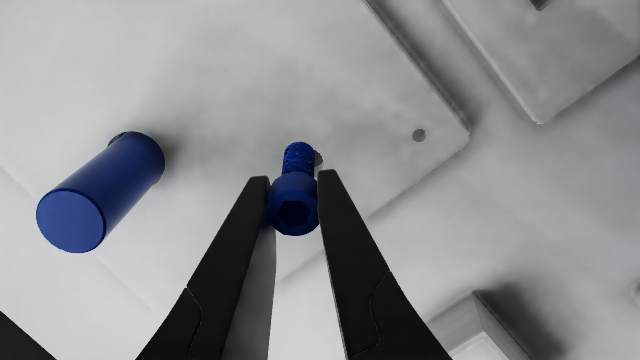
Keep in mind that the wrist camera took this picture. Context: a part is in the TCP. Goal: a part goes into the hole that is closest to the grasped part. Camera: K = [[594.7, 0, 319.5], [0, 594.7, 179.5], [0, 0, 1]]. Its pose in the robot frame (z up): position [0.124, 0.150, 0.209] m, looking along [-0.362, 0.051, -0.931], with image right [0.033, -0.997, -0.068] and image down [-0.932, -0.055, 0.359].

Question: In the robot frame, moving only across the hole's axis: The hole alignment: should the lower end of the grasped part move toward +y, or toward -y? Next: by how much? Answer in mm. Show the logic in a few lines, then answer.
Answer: Move to the right ≈ 2.9 mm, along [-0.24, -0.97, 0.00]
Move away from the viewer ≈ 5.6 mm, along [-0.97, 0.24, 0.00]
y: 2.9 × -0.97 + 5.6 × 0.24 = -1.5 mm
So: 1.5 mm -y

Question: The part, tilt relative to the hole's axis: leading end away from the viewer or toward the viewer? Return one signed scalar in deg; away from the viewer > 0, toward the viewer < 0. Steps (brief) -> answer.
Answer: Leading end at (299, 154)
20 mm back along its center line: (296, 194)
If it were straight, that would be at (290, 181)
The difference has a component of 10.9 px away from the viewer
At about 3.99 px/mm, that's 10.9 / 3.99 = 2.7 mm
Its tail end leans asin(2.7 / 20) = 8° that way, so its leading end points toward the viewer
So: -8

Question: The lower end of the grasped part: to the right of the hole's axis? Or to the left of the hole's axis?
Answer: Left

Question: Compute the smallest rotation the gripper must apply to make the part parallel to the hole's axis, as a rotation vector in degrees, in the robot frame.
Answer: [-4, 9, 0]

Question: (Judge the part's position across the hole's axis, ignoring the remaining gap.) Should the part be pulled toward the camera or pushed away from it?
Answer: pushed

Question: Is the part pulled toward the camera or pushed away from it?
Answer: pulled

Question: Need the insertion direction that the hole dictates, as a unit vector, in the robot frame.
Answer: [0.00, 0.00, -1.00]

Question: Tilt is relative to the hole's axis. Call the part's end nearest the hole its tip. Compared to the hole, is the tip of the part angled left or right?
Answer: Left.

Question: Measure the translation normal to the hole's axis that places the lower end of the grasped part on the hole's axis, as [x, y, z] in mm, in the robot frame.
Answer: [-6.1, -1.5, 0.0]

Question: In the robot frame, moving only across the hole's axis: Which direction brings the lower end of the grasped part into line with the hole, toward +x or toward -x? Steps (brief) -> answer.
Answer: Move to the right ≈ 2.9 mm, along [-0.24, -0.97, 0.00]
Move away from the viewer ≈ 5.6 mm, along [-0.97, 0.24, 0.00]
x: 2.9 × -0.24 + 5.6 × -0.97 = -6.1 mm
So: -x
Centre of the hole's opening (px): (307, 163)
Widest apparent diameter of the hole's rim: 32 px
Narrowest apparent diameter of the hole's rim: 30 px
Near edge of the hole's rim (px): (312, 149)
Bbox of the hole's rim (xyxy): [292, 148, 323, 178]
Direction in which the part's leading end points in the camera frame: [0.01, -0.50, 0.86]
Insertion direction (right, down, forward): [0.07, -0.36, 0.93]
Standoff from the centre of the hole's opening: 10.0 mm
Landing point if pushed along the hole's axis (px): (303, 142)
